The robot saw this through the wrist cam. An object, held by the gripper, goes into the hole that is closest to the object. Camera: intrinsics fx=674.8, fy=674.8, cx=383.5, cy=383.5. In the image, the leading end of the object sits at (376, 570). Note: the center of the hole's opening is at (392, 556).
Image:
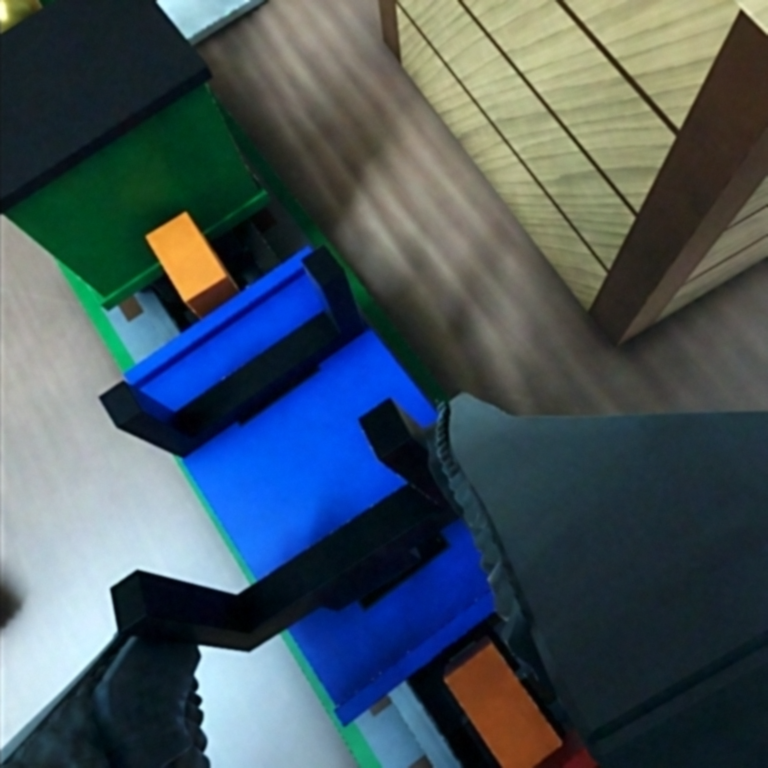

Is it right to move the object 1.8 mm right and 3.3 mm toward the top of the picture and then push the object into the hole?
No. Tilt the object's back end 20° right and 9° toward the bottom of the picture, pivoting on its leading end. Turn it 7° counterclockwise, as seen from its back end. Then make that move, and guide it straight in.
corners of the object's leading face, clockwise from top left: (330, 579), (408, 528), (424, 560), (343, 611)
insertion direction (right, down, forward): [0.09, 0.28, 0.95]

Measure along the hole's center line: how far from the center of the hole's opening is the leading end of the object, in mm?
Can't tell exactly from nearly end-on: roughly 4 to 21 mm. A side view would help.
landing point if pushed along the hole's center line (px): (384, 571)
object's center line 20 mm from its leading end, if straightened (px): (364, 567)
